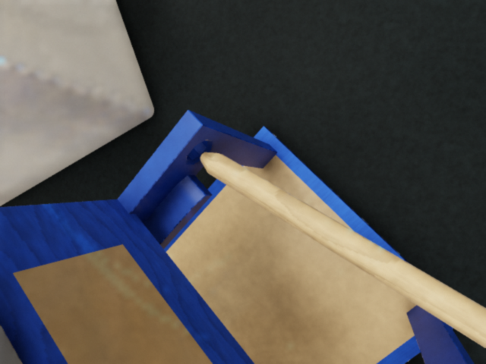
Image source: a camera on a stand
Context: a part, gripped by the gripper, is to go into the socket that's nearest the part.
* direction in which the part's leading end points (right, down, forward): [-0.79, -0.48, 0.39]
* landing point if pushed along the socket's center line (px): [199, 152]
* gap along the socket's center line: 2.0 mm
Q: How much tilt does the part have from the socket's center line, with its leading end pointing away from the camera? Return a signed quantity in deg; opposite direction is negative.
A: 10
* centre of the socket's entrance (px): [199, 152]
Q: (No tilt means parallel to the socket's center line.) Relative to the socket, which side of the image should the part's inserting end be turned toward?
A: Right
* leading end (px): [202, 156]
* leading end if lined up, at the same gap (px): [202, 156]
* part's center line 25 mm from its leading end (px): [258, 189]
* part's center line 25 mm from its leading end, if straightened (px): [249, 205]
